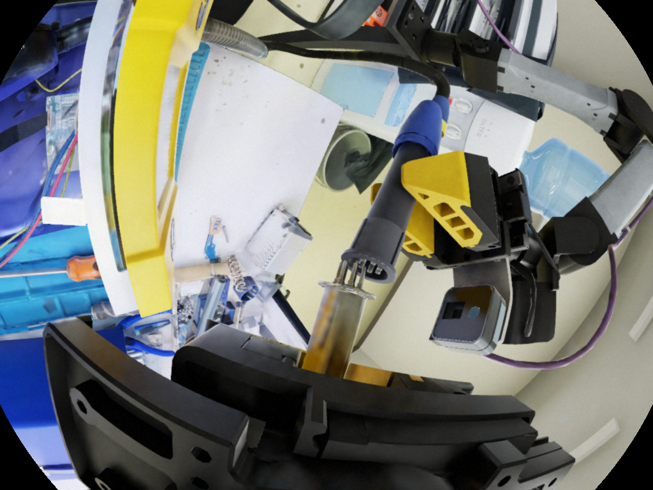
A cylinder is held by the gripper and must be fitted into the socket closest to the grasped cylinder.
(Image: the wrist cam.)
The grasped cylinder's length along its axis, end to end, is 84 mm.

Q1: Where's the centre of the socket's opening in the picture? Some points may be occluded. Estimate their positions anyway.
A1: [367, 269]

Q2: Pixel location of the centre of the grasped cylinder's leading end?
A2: [353, 264]

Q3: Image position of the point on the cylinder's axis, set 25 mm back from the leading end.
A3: [340, 314]

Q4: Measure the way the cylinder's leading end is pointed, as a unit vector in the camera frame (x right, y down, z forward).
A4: [0.28, -0.93, 0.25]

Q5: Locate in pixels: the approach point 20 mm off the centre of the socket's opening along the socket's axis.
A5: [351, 304]

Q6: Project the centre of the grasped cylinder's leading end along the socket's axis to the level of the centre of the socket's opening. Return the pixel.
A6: [355, 260]

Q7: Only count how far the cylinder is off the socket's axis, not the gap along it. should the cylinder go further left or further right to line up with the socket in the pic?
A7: further right

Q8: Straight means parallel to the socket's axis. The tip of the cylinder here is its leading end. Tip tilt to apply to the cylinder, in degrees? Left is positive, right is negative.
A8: -9.8°

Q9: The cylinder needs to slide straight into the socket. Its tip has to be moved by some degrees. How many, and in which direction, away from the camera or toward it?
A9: 9.4 degrees, away from the camera.

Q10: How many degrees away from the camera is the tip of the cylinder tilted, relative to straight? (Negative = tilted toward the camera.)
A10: -9.4°

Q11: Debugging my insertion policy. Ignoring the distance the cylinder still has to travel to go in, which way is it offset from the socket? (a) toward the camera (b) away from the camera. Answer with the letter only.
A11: a
